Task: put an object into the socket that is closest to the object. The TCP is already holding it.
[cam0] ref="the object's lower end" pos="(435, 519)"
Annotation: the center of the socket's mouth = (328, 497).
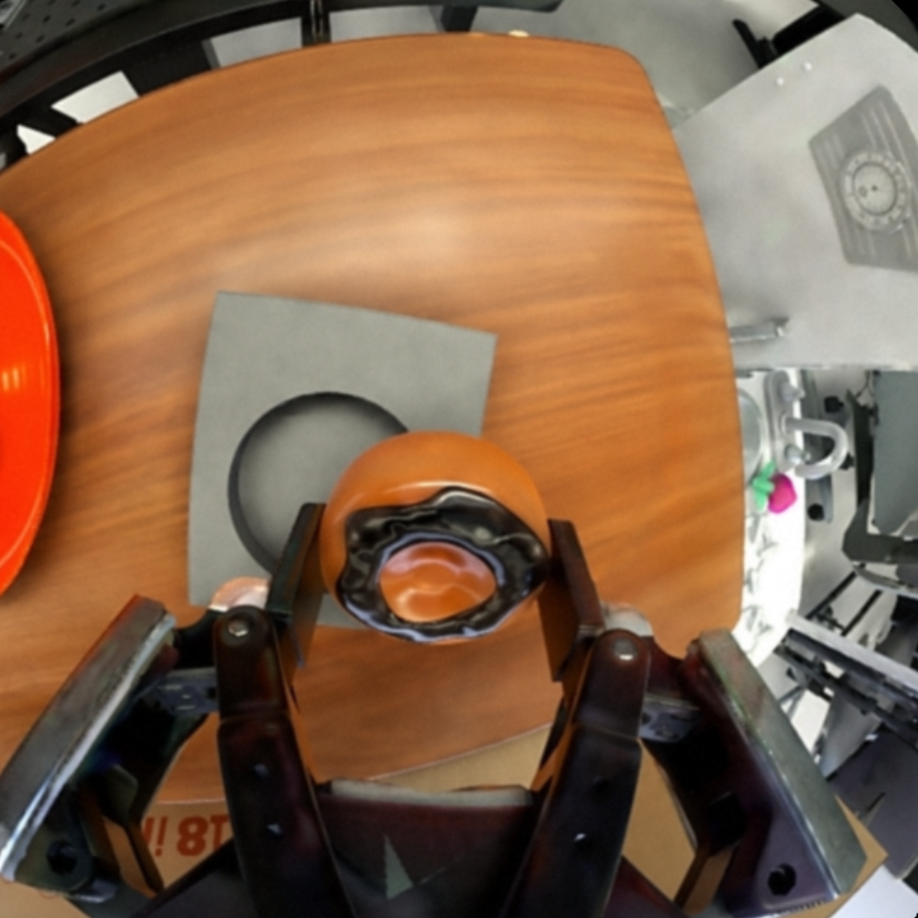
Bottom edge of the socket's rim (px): (335, 594)
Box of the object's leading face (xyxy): [335, 427, 536, 589]
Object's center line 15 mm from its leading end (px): (434, 555)
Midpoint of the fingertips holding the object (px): (435, 528)
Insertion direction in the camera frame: [-0.19, -0.16, 0.97]
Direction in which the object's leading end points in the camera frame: [0.01, -0.53, 0.85]
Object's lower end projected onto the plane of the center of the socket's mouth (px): (427, 506)
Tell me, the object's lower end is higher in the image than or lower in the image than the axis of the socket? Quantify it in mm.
4 mm lower
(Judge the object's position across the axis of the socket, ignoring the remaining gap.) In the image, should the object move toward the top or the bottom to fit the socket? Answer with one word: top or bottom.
top
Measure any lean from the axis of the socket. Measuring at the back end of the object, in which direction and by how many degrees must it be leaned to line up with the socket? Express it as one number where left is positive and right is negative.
-10.6°
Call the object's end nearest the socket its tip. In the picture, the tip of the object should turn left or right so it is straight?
left
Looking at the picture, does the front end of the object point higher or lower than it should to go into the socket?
higher
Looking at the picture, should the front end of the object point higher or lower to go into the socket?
lower
